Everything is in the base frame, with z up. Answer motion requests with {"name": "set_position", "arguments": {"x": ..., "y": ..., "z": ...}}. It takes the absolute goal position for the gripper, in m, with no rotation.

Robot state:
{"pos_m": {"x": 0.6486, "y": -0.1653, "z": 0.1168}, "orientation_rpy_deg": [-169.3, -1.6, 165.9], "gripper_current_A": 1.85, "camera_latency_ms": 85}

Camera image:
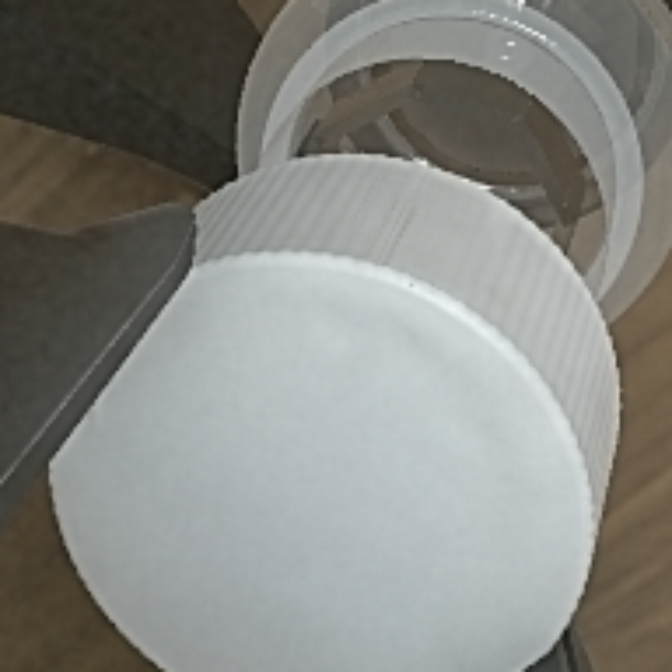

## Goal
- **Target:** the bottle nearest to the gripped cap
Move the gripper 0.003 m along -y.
{"name": "set_position", "arguments": {"x": 0.6486, "y": -0.1683, "z": 0.1168}}
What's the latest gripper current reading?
1.85 A
